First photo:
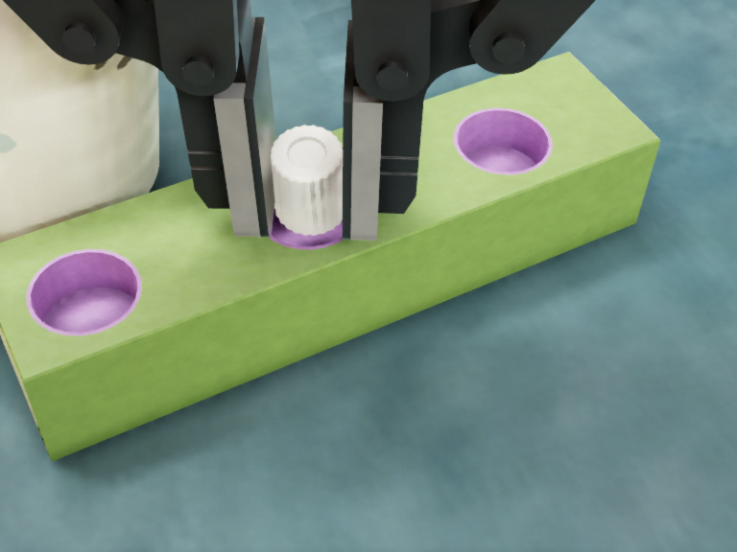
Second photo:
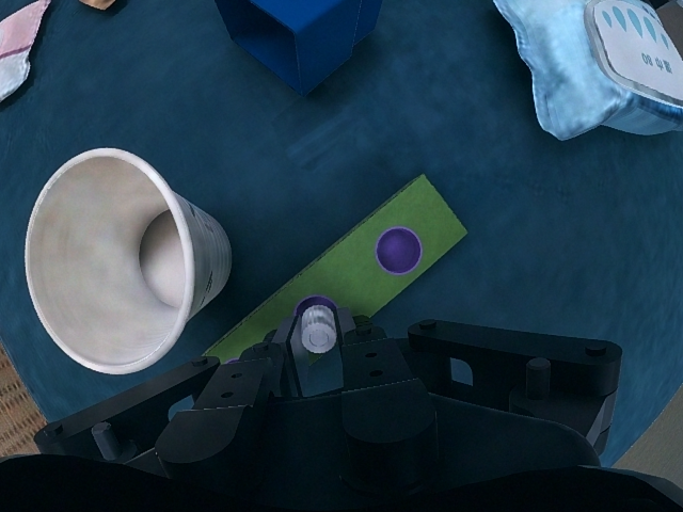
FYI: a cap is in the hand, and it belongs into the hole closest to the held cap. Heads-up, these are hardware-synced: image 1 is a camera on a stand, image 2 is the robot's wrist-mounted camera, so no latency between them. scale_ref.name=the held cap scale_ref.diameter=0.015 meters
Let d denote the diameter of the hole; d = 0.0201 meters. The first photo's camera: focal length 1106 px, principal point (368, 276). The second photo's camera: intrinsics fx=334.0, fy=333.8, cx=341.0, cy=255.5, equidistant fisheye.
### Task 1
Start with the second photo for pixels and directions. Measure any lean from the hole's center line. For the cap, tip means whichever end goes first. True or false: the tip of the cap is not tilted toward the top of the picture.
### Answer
False

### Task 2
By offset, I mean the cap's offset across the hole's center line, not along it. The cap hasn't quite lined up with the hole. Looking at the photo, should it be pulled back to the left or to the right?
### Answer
It should be pulled back to the left.

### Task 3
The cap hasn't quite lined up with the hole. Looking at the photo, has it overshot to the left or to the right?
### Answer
It has overshot to the right.
